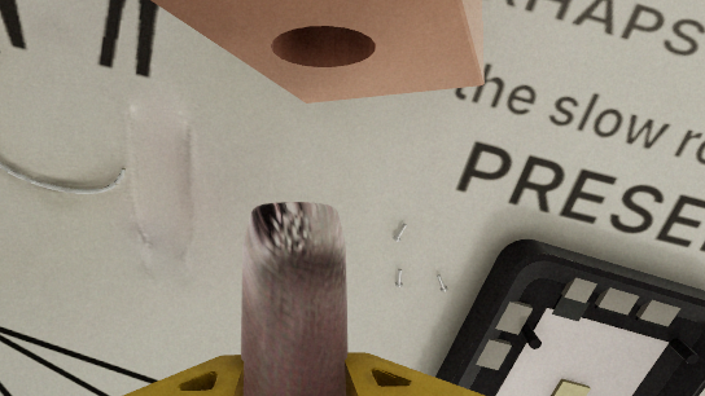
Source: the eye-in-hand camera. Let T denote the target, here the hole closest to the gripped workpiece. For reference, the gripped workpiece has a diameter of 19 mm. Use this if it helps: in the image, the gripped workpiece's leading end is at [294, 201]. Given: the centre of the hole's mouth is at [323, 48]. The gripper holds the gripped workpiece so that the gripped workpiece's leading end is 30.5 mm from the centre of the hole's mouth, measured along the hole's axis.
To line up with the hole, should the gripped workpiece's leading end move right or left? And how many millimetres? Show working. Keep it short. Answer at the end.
Leading end at [294, 201], hole at [323, 48]
Gap along the axis ≈ 30.5 mm
Pushed straight in, it lands at [298, 47]
Its miss has a component of 24.3 px left
Scale that way ≈ 5.09 px/mm
Offset = 24.3 / 5.09 = 4.8 mm
So: Right, 4.8 mm
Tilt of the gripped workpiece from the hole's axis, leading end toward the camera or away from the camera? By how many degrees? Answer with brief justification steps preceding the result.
If it were straight, the gripped workpiece would be seen about 85° from end-on
It's seen about 83° from end-on
Its tail end leans 85 - 83 = 2° toward the camera, so its leading end points away from the camera
So: Away, 2 degrees
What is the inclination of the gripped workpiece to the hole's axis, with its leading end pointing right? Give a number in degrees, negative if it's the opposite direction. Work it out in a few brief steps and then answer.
Leading end at [294, 201]
30 mm back along its center line: [294, 369]
If it were straight, that would be at [289, 367]
The difference has a component of 5.0 px right
At about 5.59 px/mm, that's 5.0 / 5.59 = 0.9 mm
Its tail end leans asin(0.9 / 30) = 2° that way, so its leading end points left
So: -2
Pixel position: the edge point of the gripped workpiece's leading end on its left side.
[252, 202]
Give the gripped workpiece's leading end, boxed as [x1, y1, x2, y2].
[252, 196, 335, 206]
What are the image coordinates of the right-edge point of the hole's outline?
[375, 49]
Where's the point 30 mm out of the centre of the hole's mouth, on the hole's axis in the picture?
[319, 200]
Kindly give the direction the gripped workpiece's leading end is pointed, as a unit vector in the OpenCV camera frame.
[0.00, -0.98, 0.17]
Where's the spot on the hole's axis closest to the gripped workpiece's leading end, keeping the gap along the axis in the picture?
[319, 202]
